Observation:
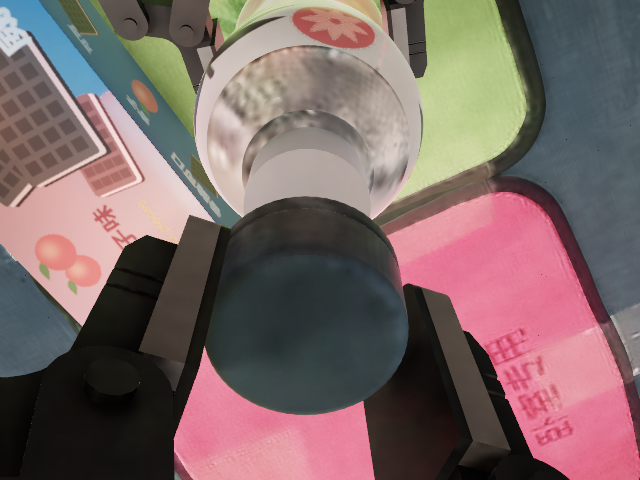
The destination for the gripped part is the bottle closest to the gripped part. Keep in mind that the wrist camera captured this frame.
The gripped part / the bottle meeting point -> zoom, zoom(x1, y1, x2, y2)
zoom(120, 40, 490, 410)
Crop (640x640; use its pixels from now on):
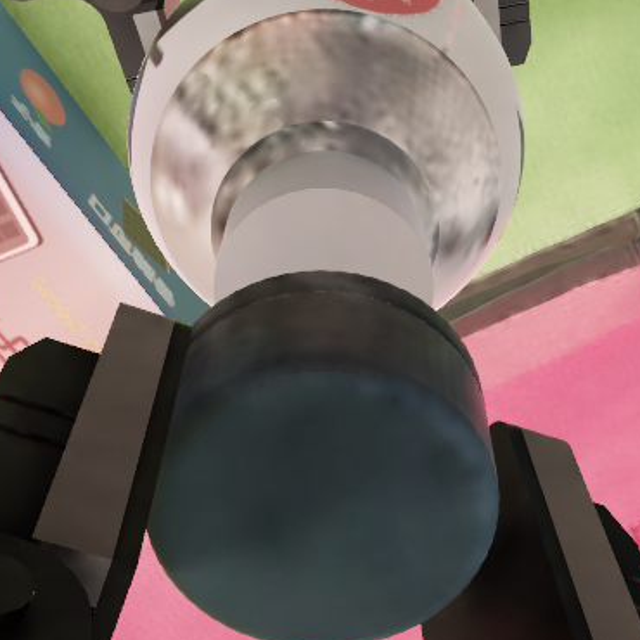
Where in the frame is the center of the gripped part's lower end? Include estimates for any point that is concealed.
[321, 413]
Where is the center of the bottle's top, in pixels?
[323, 293]
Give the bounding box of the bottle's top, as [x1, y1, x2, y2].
[213, 187, 433, 390]
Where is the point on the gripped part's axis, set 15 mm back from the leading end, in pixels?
[321, 505]
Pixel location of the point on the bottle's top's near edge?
[325, 187]
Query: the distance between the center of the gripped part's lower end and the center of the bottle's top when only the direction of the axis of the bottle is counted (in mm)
29.6 mm
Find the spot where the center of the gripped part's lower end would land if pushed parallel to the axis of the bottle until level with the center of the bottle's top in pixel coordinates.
[323, 293]
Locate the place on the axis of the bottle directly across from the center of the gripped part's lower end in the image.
[322, 414]
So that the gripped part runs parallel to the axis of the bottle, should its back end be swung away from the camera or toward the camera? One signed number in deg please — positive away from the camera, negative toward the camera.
-2.6
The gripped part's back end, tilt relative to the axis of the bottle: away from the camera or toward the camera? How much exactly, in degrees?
away, 2.6°
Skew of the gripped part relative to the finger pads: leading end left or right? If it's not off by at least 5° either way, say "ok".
ok
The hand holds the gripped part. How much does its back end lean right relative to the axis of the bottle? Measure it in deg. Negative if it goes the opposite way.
0.6
